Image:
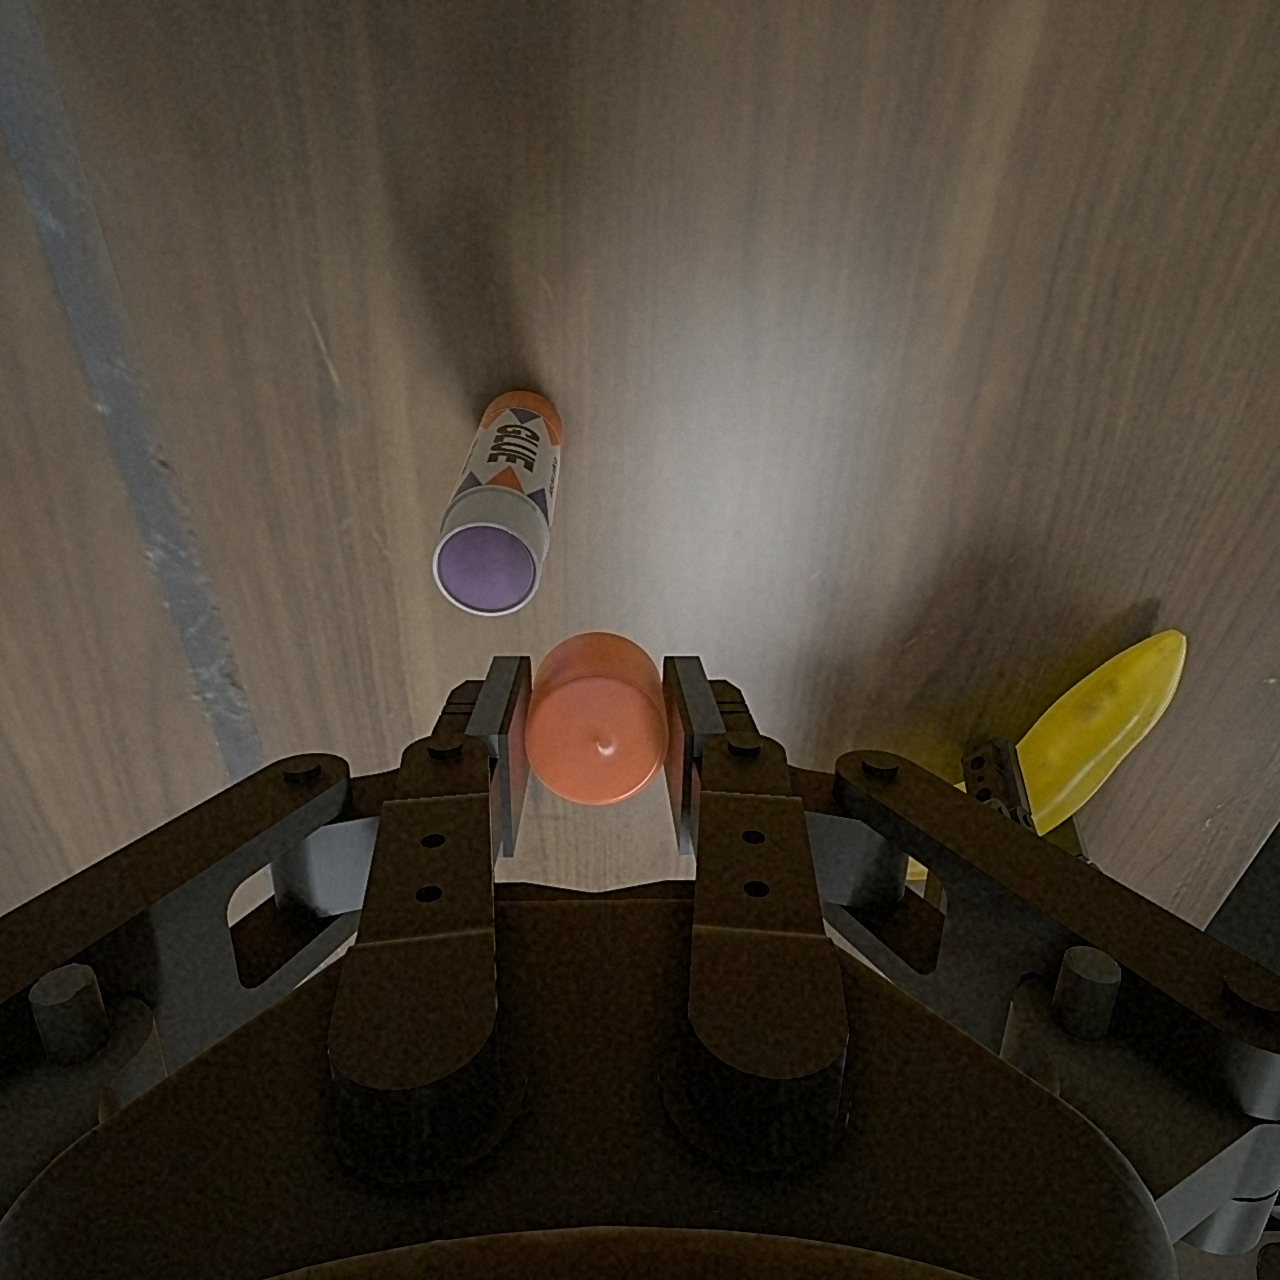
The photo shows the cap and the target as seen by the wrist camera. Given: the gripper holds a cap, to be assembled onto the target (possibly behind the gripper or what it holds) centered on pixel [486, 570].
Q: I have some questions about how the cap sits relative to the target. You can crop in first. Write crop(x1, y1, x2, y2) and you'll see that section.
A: crop(320, 370, 890, 940)
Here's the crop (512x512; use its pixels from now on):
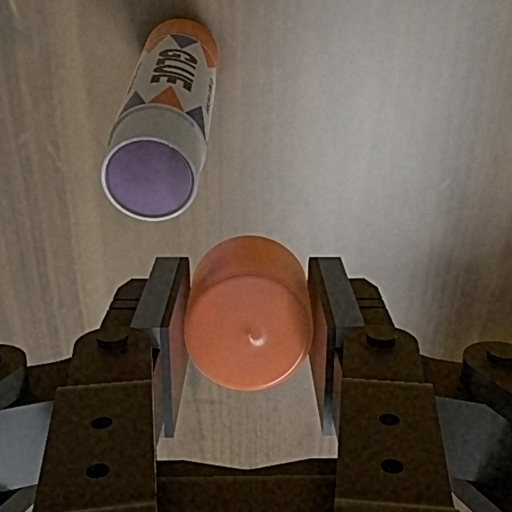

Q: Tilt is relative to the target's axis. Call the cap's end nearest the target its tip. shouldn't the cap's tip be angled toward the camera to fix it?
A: yes

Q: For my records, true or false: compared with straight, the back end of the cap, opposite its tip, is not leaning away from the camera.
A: True

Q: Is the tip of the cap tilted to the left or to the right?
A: The tip is tilted to the right.

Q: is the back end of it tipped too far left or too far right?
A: left

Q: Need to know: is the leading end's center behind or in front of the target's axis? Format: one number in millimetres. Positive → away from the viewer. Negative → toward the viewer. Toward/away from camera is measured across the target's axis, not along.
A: 8.2

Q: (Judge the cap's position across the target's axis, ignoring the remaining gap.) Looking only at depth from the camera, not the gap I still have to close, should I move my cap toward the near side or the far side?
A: Toward the near side.

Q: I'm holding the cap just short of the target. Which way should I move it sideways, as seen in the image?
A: Left.

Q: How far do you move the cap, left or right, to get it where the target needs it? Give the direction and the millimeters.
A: 27.7 mm left
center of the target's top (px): (149, 180)
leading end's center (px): (249, 290)
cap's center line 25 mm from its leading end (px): (248, 334)
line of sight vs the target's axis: 30.1°
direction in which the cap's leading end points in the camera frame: [-0.04, -0.29, 0.96]
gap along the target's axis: 30.5 mm
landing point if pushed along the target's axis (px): (251, 221)
